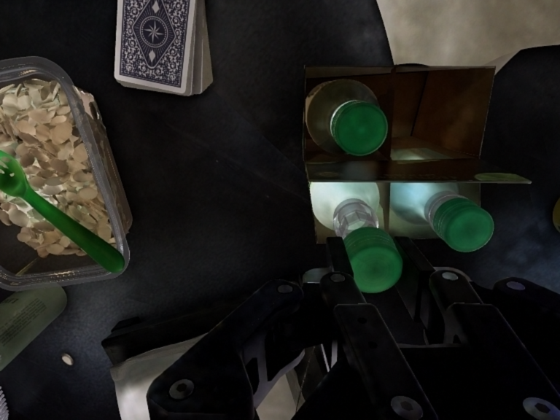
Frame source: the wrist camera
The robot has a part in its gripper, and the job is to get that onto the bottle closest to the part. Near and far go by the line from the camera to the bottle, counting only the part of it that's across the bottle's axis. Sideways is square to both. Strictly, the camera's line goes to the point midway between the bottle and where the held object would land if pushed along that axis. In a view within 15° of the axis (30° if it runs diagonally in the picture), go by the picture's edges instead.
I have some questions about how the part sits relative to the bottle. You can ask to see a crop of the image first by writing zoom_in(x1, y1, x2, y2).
zoom_in(300, 180, 420, 300)
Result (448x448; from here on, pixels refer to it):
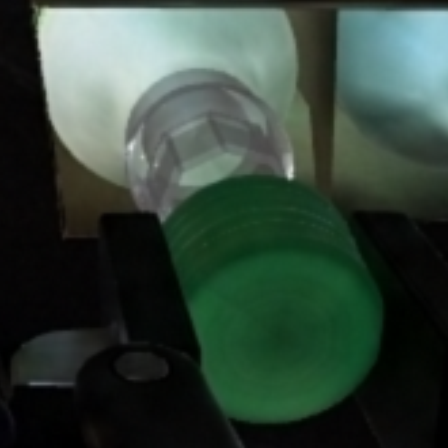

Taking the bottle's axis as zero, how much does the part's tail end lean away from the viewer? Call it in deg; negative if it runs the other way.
5

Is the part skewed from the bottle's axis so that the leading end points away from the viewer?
no

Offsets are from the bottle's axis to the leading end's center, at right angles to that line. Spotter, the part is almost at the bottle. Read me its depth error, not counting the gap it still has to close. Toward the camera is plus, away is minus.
+3.0 mm

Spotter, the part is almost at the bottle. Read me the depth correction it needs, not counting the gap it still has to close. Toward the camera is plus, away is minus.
-3.0 mm

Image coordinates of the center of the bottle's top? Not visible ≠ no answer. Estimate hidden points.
(229, 210)

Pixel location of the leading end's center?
(246, 258)

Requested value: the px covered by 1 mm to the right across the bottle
7.2

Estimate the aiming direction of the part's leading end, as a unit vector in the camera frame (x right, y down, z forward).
[0.03, -0.40, 0.92]

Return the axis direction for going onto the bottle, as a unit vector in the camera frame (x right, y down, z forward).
[0.04, -0.32, 0.95]

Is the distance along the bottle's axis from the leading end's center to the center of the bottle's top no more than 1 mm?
no

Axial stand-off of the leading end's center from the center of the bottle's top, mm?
21.3 mm

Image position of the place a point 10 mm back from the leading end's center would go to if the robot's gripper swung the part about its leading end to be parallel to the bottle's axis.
(262, 294)

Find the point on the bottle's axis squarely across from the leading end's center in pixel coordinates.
(258, 277)

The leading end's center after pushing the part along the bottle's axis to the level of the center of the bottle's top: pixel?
(218, 193)
